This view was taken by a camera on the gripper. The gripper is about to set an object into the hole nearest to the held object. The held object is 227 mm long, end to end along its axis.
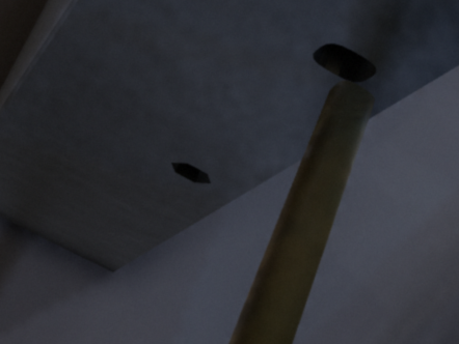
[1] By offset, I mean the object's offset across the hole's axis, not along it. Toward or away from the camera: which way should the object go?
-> Toward the camera

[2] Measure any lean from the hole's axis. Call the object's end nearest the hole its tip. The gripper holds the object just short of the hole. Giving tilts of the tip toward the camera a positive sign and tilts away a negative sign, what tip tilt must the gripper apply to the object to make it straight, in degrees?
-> +12°

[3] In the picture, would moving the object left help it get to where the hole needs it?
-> Yes
